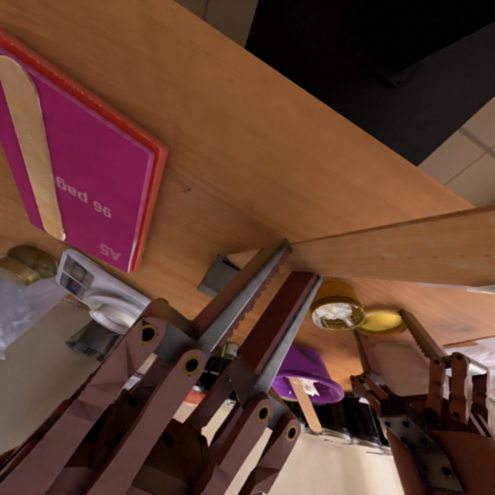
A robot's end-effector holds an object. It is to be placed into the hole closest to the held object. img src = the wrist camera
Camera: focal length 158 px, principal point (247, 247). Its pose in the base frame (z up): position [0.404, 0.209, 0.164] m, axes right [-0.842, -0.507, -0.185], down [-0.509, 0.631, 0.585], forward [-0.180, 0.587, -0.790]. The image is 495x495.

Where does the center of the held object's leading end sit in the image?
(232, 262)
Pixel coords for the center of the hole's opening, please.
(232, 266)
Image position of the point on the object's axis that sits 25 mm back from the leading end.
(240, 262)
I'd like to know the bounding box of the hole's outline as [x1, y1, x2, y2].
[221, 259, 242, 273]
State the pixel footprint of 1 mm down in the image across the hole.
0.8
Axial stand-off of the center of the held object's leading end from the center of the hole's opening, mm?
Can't tell exactly from this far: probably 0 to 9 mm. A closer look would settle it.
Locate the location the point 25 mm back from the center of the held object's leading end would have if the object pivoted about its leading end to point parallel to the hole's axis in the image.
(240, 256)
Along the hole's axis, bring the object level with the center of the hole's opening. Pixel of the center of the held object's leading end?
(232, 263)
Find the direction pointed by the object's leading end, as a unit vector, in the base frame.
[0.14, 0.80, -0.58]
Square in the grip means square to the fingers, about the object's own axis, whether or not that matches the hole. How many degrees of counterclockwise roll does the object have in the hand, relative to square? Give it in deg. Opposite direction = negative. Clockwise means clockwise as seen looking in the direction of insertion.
2.9
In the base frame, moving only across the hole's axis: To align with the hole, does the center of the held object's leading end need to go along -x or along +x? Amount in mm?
1.9 mm -x
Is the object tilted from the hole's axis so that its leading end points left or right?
Left
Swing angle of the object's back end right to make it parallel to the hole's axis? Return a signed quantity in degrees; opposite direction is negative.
-2.3
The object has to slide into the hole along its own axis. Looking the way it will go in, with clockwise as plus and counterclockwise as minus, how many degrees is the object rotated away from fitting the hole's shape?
+8.8°
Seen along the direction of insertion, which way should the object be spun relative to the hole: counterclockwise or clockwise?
It should be spun counterclockwise.
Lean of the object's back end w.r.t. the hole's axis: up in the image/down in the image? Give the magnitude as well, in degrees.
15.6° down
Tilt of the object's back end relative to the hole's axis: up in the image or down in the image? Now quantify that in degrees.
15.6° down
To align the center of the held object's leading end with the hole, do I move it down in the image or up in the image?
Down
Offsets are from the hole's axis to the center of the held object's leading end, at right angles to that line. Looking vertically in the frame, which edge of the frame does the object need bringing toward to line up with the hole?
The bottom edge
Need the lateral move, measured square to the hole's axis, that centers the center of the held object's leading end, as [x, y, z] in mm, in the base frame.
[-1.9, 1.2, 3.0]
